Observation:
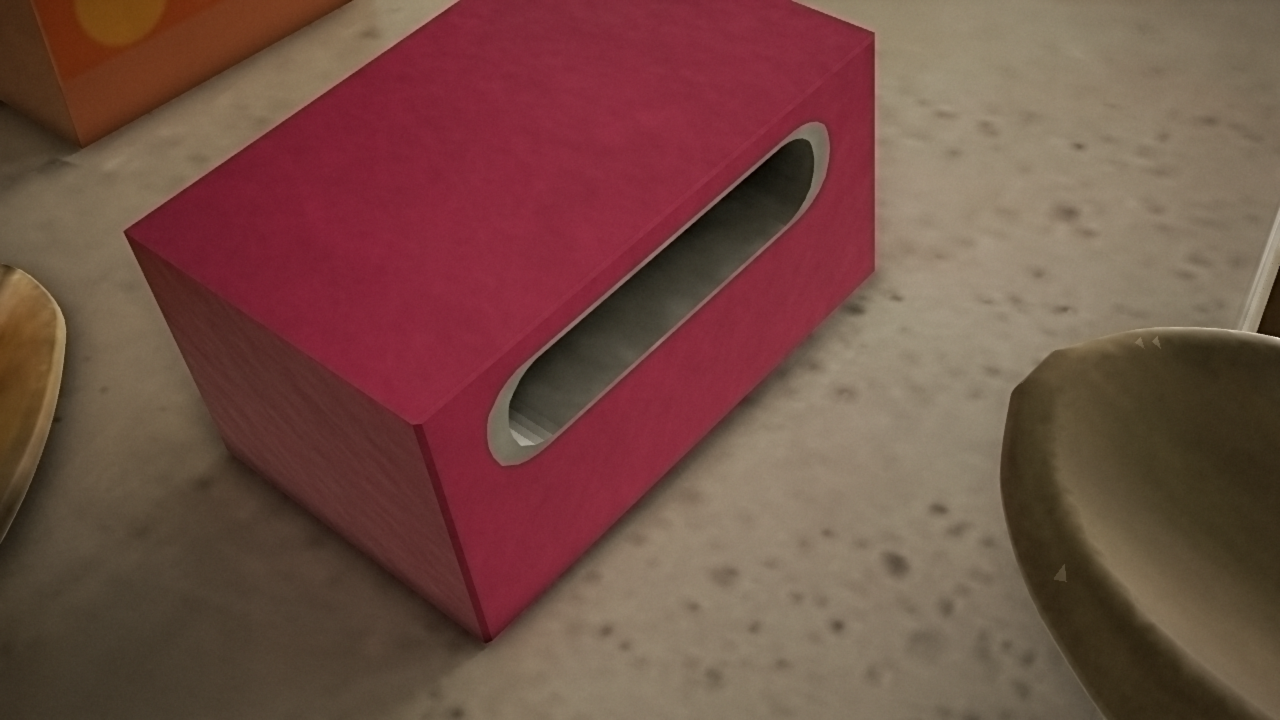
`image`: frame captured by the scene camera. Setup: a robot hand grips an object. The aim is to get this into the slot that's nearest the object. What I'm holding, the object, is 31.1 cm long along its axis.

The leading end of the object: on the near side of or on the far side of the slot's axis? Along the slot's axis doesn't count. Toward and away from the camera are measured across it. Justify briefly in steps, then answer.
Leading end at [1027, 376], slot at [672, 285]
Gap along the axis ≈ 41.2 mm
Pushed straight in, it lands at [731, 230]
Its miss has a component of 27.4 px to the far side
Scale that way ≈ 4.24 px/mm
Offset = 27.4 / 4.24 = 6.5 mm
Answer: far side

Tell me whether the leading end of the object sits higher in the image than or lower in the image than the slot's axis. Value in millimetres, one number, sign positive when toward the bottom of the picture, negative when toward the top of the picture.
-9.1

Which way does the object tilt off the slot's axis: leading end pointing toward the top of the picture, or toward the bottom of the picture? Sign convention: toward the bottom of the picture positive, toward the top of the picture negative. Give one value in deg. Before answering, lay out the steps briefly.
Leading end at [1027, 376]
20 mm back along its center line: [1186, 488]
If it were straight, that would be at [1199, 461]
The difference has a component of 29.6 px toward the bottom of the picture
At about 9.82 px/mm, that's 29.6 / 9.82 = 3.0 mm
Its back end leans asin(3.0 / 20) = 9° that way, so its leading end points toward the top of the picture
Answer: -9

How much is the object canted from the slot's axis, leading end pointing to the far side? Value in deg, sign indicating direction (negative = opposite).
-8
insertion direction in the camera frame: [-0.74, -0.43, 0.51]
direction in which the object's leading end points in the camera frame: [-0.72, -0.57, 0.38]
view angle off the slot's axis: 59°
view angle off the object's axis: 79°
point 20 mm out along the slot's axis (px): [807, 357]
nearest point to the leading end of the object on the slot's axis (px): [969, 443]
